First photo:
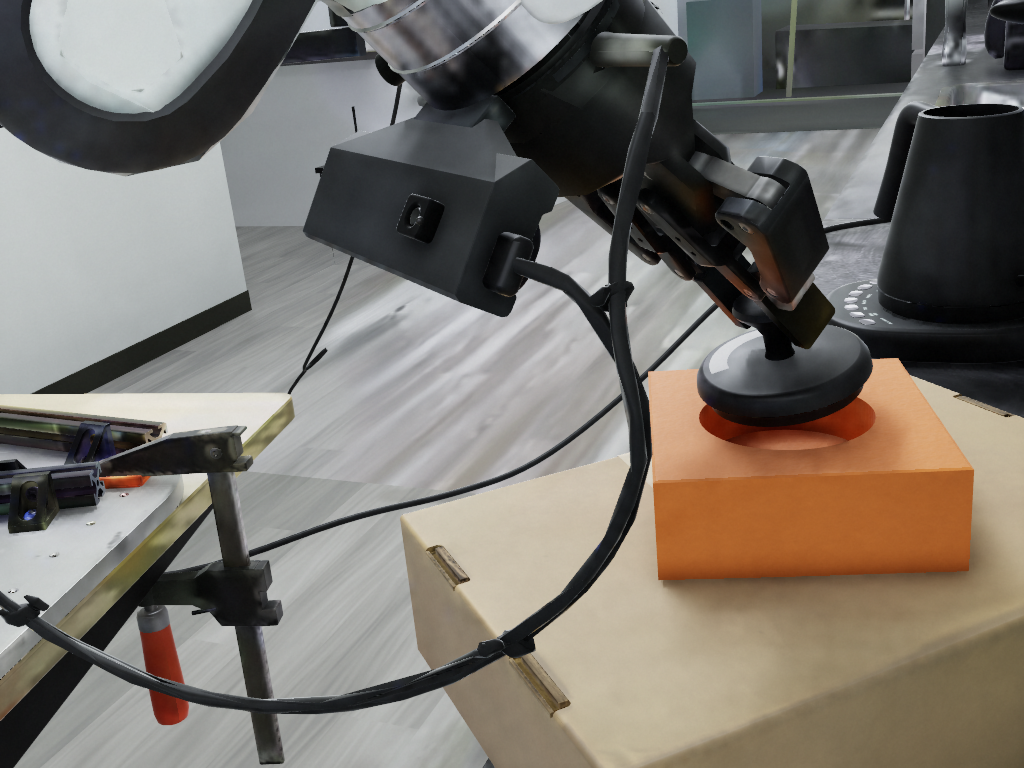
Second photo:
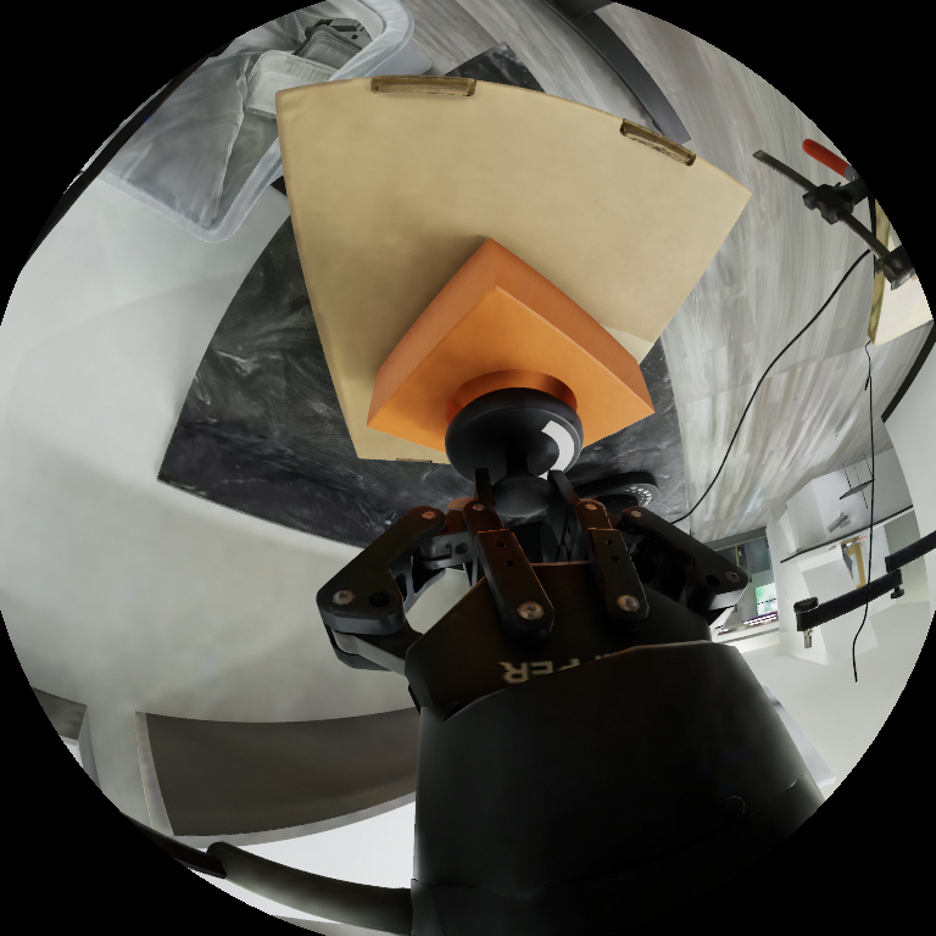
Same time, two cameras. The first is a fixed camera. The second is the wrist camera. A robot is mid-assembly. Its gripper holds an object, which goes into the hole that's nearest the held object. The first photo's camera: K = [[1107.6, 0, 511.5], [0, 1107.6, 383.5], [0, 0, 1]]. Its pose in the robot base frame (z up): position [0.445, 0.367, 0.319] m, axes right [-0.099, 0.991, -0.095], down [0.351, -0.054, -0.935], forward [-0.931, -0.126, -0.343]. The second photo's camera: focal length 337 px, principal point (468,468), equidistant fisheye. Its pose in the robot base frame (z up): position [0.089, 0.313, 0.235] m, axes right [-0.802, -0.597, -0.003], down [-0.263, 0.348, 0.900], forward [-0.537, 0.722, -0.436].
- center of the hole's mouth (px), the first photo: (785,415)
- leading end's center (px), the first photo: (785,388)
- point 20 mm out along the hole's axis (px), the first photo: (785,373)
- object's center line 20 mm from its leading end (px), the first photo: (778,348)
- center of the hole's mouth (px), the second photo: (511,414)
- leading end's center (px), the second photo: (513,433)
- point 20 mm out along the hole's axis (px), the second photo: (513,444)
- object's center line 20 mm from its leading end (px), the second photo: (516,461)
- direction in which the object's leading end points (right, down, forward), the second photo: [0.00, -0.81, 0.59]
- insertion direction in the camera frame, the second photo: [0.00, -0.90, 0.44]
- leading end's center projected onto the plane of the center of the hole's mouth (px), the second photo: (512,414)
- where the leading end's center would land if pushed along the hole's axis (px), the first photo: (785,414)
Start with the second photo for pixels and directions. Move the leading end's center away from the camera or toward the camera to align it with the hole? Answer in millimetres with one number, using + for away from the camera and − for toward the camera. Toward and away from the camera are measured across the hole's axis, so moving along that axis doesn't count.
-0.6
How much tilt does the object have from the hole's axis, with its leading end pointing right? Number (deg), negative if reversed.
-2
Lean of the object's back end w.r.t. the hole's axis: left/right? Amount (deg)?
2° right
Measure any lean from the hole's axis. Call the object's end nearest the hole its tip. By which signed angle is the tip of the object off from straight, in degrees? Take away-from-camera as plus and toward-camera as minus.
+10°
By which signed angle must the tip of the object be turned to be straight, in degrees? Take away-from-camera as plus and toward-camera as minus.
-10°
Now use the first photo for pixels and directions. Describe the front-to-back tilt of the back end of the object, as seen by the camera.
Leaning toward the camera
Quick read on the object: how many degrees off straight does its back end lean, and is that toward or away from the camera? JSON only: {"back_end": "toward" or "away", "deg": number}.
{"back_end": "toward", "deg": 7}
